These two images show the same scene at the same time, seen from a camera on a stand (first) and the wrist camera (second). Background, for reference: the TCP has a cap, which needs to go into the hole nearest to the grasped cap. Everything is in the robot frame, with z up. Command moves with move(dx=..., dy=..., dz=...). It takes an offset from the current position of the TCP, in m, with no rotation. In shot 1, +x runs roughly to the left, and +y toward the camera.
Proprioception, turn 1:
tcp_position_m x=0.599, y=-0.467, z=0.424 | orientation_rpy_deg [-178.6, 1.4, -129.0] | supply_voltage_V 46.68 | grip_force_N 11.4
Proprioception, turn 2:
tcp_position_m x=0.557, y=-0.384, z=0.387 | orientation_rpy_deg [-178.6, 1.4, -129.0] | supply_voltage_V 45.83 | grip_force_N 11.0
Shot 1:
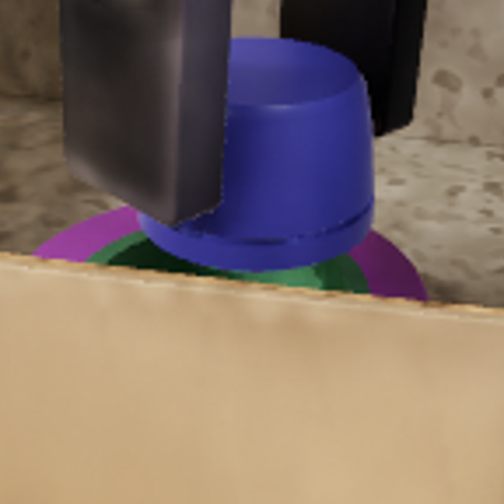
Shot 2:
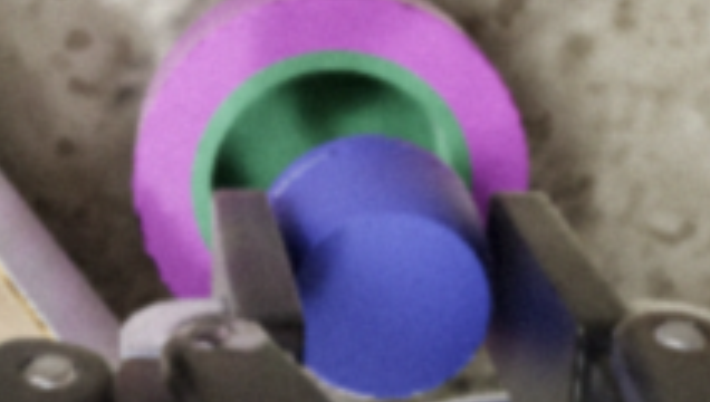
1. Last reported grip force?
11.0 N
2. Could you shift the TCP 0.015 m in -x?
move(dx=-0.015, dy=0.000, dz=0.000)
